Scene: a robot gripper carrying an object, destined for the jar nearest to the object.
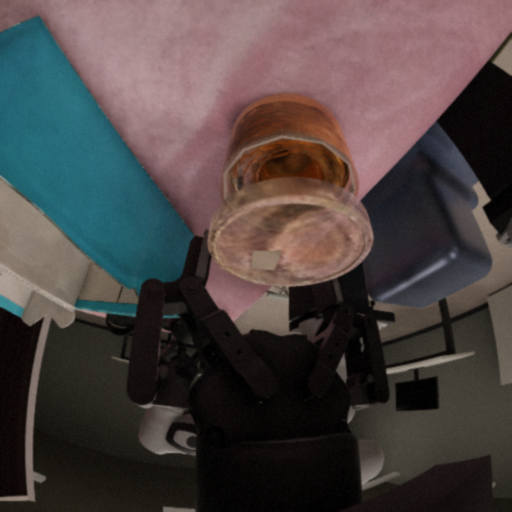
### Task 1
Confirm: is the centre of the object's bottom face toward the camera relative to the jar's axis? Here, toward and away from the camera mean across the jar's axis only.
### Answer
No
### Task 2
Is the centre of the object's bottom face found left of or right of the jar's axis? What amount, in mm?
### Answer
0 mm
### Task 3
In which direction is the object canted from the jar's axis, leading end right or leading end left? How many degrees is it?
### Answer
1 degree left
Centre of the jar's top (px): (289, 192)
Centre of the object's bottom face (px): (290, 237)
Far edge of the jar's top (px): (290, 231)
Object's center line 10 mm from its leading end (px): (290, 252)
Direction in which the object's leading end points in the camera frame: [0.04, -0.86, 0.50]
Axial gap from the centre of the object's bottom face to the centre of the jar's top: 27 mm
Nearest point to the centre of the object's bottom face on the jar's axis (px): (290, 229)
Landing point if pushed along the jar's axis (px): (289, 200)
